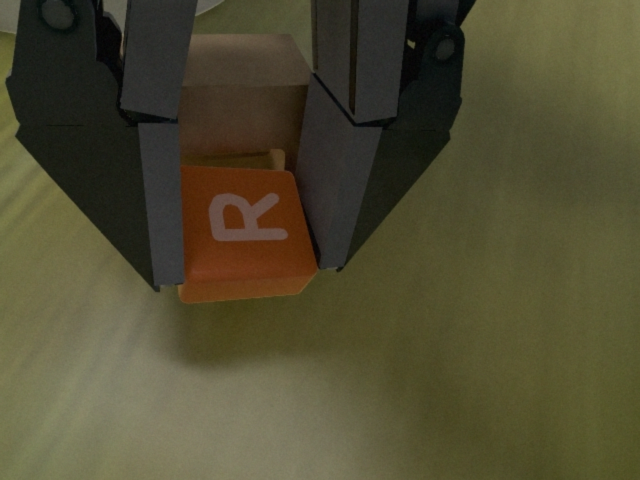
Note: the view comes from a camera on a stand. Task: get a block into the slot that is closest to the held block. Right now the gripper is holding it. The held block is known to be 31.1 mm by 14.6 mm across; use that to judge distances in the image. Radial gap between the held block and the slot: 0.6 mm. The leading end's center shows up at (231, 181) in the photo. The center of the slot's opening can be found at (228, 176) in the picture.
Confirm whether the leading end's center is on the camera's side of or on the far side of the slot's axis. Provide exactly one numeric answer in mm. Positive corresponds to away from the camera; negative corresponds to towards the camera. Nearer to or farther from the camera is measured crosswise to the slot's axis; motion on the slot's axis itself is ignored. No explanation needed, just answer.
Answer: -3.3

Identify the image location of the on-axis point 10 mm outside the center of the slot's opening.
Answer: (233, 199)

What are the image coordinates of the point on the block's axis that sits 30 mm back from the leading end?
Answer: (250, 285)

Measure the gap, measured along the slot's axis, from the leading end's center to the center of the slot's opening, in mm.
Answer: 6.8 mm

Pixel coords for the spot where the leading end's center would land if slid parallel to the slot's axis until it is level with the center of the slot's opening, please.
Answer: (227, 166)

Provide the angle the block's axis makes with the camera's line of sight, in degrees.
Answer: 54°

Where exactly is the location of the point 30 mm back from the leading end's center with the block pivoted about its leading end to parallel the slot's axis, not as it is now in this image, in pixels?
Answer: (251, 267)

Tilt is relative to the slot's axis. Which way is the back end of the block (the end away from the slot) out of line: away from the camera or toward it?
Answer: Away from the camera

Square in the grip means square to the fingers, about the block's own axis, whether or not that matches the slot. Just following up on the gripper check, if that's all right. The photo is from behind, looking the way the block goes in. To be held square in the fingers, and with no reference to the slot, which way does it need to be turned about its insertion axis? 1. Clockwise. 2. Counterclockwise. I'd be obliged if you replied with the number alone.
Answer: 2

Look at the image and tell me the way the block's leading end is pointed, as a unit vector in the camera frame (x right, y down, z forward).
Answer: [-0.24, -0.87, 0.44]

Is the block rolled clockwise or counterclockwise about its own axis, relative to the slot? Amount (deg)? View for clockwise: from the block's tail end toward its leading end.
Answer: clockwise, 13°
